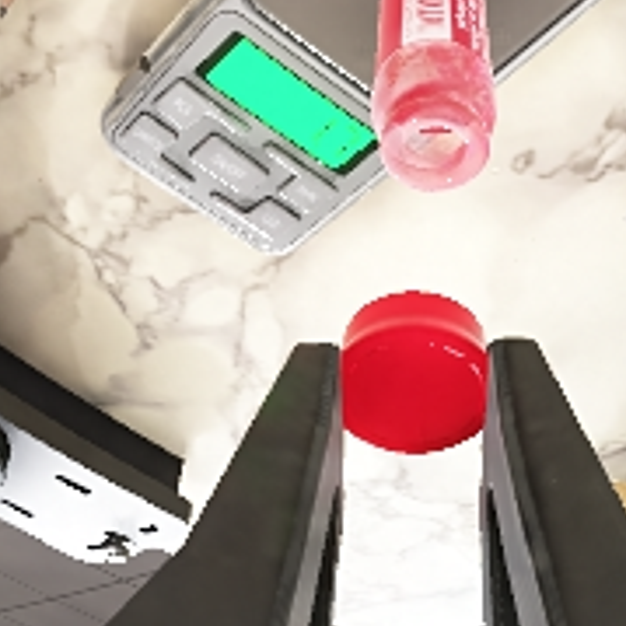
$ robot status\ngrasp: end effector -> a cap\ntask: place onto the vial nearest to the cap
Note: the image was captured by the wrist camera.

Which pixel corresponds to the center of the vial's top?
(435, 154)
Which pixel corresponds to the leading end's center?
(414, 345)
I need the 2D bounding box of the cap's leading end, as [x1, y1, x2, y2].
[342, 288, 485, 397]
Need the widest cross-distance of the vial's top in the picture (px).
110 px
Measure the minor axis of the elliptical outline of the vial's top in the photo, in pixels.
83 px
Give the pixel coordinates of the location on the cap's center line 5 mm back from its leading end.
(414, 373)
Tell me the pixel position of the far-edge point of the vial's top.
(434, 195)
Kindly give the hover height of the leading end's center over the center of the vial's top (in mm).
35.4 mm
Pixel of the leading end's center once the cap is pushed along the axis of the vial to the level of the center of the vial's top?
(415, 146)
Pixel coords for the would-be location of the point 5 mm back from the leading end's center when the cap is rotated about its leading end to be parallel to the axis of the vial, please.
(413, 380)
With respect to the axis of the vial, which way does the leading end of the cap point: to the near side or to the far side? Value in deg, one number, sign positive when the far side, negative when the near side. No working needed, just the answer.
14
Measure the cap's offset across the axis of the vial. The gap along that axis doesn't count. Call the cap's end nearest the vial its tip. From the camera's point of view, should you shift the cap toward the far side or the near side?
The far side
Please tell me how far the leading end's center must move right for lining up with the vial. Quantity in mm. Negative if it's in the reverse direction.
2.7
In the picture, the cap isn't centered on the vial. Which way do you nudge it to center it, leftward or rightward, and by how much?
Rightward, 2.7 mm
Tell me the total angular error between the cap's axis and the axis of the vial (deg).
14°
